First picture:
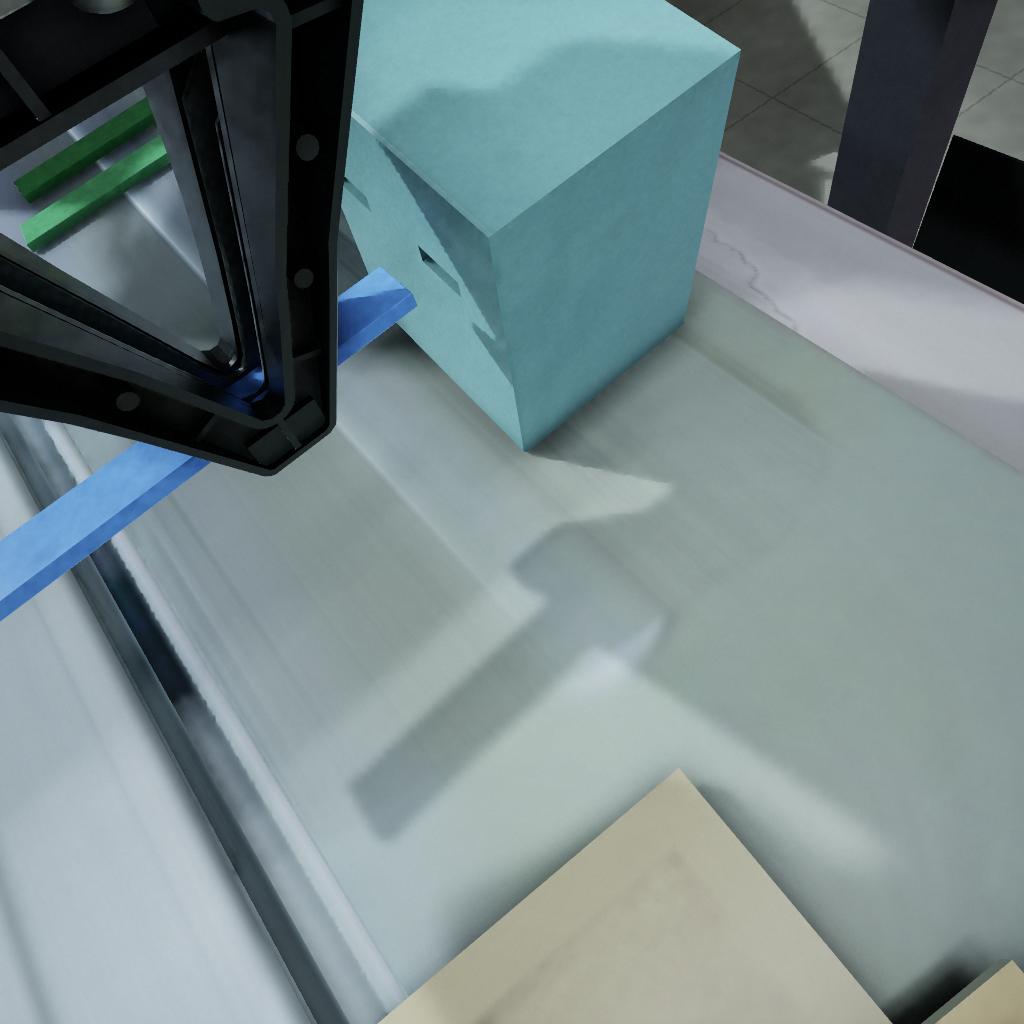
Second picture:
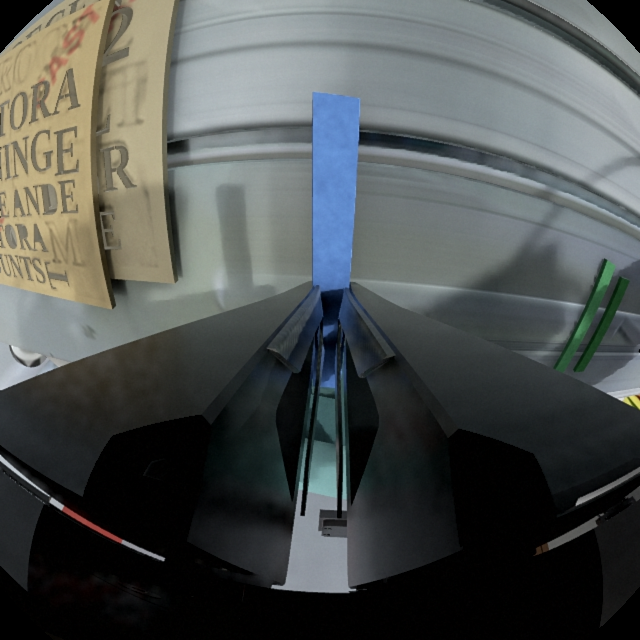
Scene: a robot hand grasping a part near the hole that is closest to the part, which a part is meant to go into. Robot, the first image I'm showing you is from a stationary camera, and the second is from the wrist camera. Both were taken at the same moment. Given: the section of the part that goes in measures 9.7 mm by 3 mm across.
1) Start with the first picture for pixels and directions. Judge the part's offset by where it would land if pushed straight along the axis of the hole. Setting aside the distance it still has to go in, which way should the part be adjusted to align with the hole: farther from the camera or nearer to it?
Farther
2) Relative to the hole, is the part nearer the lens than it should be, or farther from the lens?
Nearer
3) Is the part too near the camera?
Yes
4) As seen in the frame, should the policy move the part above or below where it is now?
Below
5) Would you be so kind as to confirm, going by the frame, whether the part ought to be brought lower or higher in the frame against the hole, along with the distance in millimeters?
Lower, 2 mm
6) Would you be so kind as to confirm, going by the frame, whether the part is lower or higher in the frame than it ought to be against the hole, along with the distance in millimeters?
Higher, 2 mm
